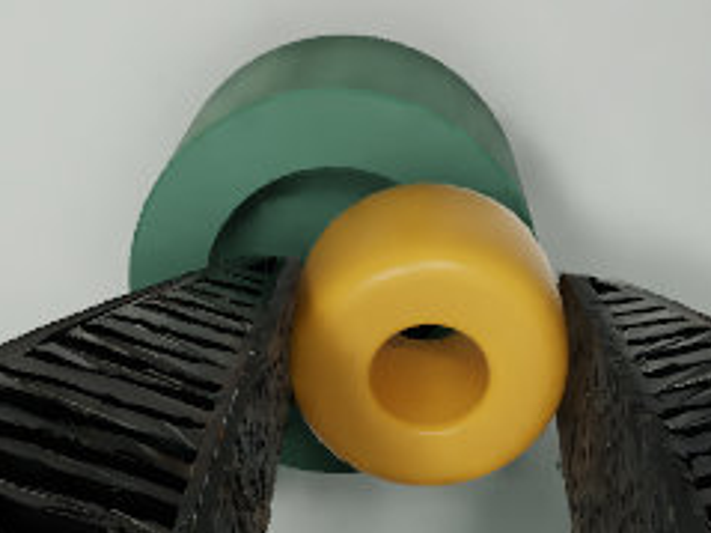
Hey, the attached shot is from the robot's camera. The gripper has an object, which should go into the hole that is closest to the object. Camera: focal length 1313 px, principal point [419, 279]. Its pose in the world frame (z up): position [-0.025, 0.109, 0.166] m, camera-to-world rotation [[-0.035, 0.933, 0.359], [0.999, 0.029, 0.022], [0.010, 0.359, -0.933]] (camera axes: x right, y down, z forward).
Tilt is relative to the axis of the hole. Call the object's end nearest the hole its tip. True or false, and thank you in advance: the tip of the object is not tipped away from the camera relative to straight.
True

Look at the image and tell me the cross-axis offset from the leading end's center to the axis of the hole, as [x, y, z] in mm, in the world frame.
[1.0, -9.9, 0.0]

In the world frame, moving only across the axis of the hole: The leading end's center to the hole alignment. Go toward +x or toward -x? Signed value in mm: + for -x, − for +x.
-1

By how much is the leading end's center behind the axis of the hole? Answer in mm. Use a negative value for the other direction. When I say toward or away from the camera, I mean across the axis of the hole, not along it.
-1

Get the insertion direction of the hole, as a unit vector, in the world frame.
[0.00, 0.00, -1.00]

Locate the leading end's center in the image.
[426, 291]

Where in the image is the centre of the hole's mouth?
[335, 293]

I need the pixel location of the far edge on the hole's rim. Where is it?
[331, 411]

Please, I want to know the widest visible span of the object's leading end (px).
242 px

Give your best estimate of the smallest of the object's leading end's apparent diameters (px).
216 px

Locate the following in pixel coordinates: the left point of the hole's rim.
[203, 287]

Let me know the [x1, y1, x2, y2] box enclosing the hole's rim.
[204, 167, 466, 410]

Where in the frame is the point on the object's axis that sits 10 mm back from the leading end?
[427, 335]

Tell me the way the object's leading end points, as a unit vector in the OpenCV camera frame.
[-0.01, -0.44, 0.90]

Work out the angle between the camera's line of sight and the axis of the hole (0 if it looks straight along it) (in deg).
22 degrees

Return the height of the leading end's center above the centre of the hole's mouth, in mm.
1 mm

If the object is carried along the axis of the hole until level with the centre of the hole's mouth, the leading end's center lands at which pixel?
[425, 287]
